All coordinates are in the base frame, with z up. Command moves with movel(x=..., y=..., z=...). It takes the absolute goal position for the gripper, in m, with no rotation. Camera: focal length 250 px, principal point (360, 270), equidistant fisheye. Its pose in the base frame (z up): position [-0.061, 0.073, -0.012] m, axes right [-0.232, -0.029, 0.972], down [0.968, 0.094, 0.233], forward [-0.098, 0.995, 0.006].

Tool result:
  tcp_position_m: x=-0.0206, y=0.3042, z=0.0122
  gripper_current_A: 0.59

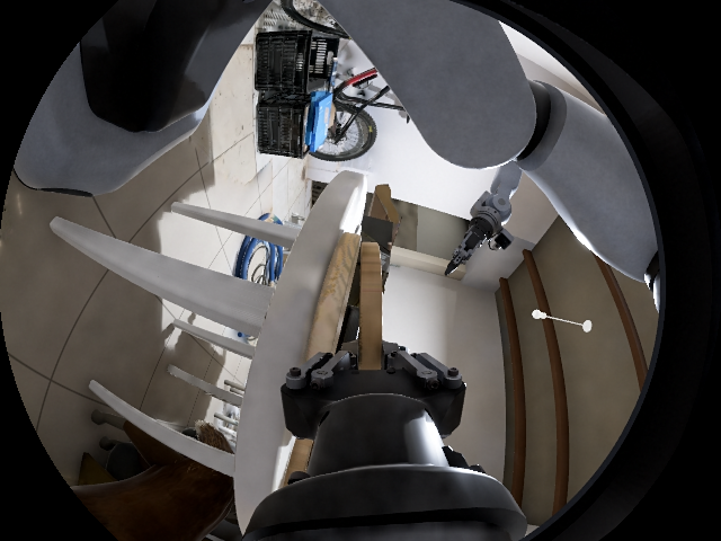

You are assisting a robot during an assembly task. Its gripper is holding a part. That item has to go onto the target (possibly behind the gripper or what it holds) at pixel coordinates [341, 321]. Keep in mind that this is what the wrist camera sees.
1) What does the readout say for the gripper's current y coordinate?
0.3042 m
